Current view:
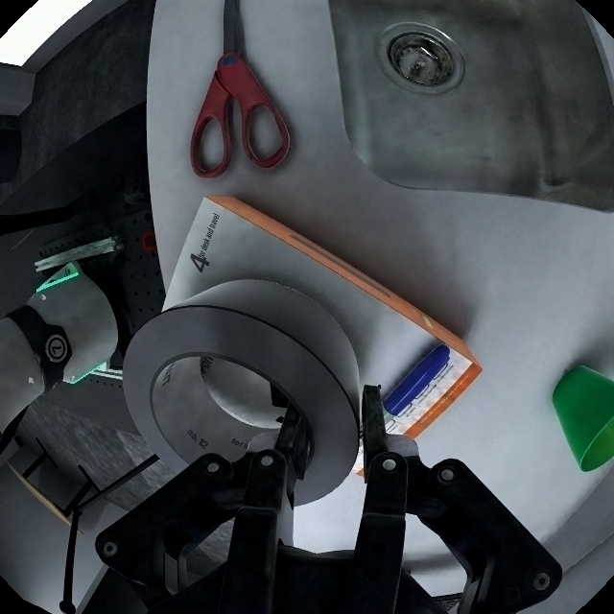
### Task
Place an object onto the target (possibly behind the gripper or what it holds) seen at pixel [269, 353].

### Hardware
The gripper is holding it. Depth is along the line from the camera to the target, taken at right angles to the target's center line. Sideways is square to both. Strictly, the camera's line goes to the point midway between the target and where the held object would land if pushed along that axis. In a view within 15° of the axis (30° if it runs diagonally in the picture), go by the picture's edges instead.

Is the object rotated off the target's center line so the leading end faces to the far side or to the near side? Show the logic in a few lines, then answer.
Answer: If it were straight, the object would be seen about 39° from end-on
It's seen about 36° from end-on
Its tail end leans 39 - 36 = 3° to the near side, so its leading end points to the far side
Answer: Far side
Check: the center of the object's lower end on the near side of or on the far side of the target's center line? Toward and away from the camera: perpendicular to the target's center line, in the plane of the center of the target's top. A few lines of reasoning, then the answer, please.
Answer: Leading end at (257, 378), target at (269, 353)
Gap along the axis ≈ 11.6 mm
Pushed straight on, it lands at (263, 368)
Its miss has a component of 15.9 px to the far side
Scale that way ≈ 1.33 px/mm
Offset = 15.9 / 1.33 = 12.0 mm
Answer: Far side
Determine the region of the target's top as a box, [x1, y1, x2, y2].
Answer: [148, 195, 439, 460]
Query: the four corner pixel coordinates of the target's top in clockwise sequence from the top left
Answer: (203, 195), (439, 338), (323, 460), (148, 358)
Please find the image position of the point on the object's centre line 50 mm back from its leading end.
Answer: (223, 433)
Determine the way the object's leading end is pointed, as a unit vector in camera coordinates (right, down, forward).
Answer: [0.15, -0.28, 0.95]
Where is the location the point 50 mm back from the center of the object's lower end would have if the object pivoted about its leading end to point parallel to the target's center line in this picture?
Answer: (225, 438)
